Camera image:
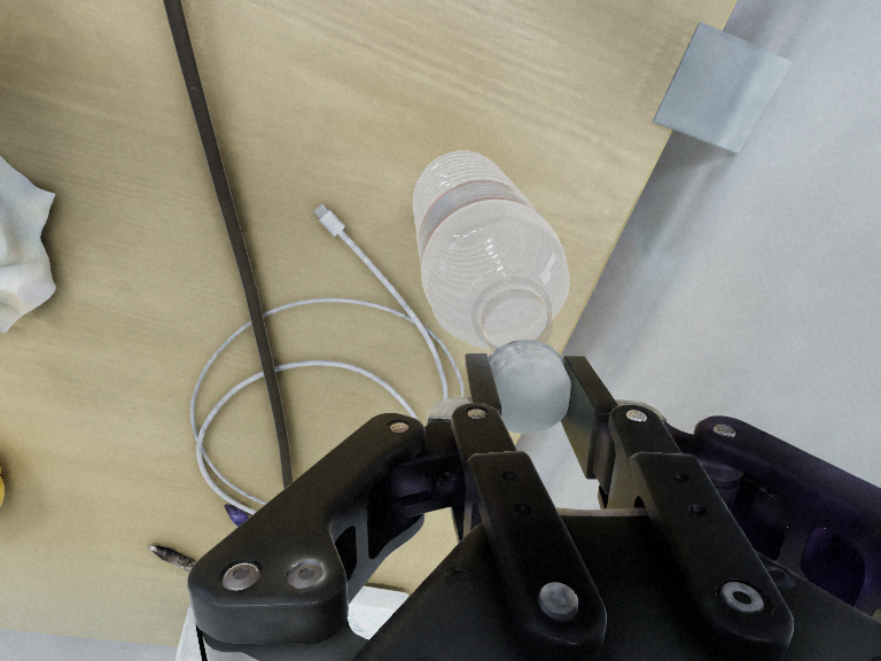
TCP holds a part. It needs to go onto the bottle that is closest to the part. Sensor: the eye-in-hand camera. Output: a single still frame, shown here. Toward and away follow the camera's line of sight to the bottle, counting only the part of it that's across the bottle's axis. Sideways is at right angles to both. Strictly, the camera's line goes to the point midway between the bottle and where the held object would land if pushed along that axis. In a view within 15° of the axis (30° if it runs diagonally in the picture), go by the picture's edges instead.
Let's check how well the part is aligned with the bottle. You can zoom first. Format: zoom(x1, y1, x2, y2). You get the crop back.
zoom(430, 220, 630, 420)
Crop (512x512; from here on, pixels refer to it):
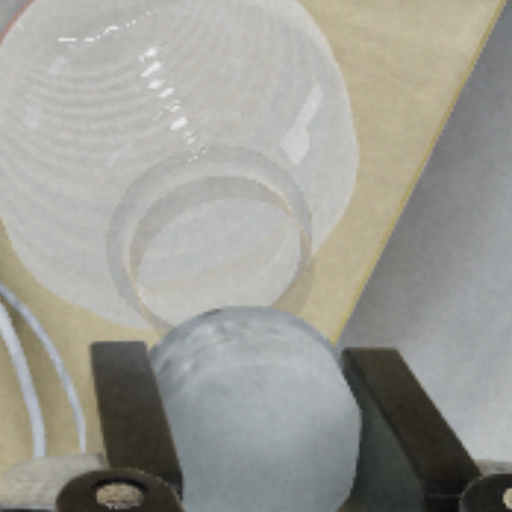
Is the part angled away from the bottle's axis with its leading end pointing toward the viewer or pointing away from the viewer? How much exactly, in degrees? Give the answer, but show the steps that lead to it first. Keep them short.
Leading end at (238, 409)
10 mm back along its center line: (252, 447)
If it were straight, that would be at (256, 456)
The difference has a component of 9.3 px toward the viewer
At about 6.67 px/mm, that's 9.3 / 6.67 = 1.4 mm
Its tail end leans asin(1.4 / 10) = 8° that way, so its leading end points away from the viewer
Answer: away, 8°
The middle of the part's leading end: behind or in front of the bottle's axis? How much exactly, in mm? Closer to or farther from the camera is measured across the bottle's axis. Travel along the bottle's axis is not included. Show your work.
Leading end at (238, 409), bottle at (214, 255)
Gap along the axis ≈ 31.4 mm
Pushed straight on, it lands at (191, 290)
Its miss has a component of 23.9 px away from the viewer
Scale that way ≈ 5.9 px/mm
Offset = 23.9 / 5.9 = 4.1 mm
Answer: behind, 4.1 mm
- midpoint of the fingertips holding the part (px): (237, 410)
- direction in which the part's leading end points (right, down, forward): [-0.03, -0.36, 0.93]
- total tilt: 8°
